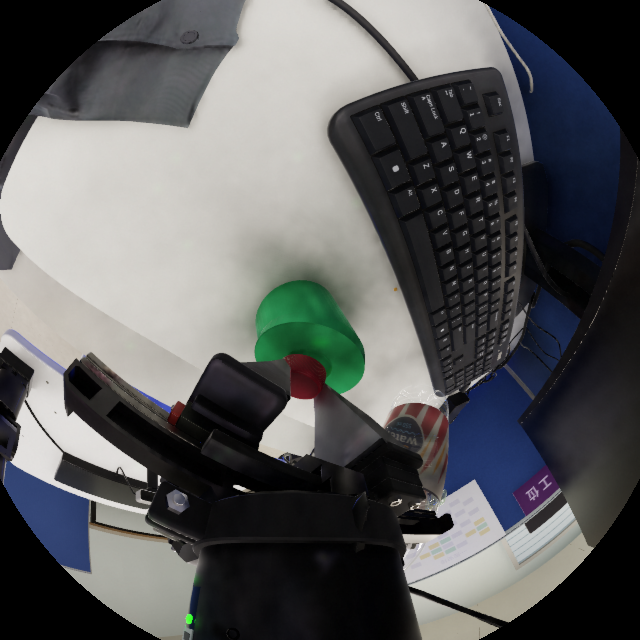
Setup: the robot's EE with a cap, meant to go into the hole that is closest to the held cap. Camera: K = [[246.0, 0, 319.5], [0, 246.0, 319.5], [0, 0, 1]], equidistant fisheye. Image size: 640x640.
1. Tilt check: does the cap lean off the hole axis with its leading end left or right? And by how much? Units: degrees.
right, 3°

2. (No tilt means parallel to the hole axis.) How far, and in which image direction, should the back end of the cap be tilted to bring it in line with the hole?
3° to the right

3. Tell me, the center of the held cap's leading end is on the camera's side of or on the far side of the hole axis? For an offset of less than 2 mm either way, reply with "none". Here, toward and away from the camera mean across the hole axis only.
camera's side

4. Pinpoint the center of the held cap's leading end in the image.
[302, 371]

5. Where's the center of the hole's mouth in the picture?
[307, 366]

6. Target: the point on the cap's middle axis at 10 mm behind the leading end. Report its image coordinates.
[298, 383]

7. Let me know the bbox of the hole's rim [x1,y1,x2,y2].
[284, 349, 331, 380]

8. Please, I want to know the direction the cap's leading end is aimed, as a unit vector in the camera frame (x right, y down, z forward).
[0.19, -0.59, 0.78]

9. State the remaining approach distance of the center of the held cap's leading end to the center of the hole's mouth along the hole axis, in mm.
12.6 mm

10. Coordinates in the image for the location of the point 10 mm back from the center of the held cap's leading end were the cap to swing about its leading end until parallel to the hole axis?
[299, 383]

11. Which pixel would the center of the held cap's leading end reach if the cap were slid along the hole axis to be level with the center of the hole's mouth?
[306, 356]
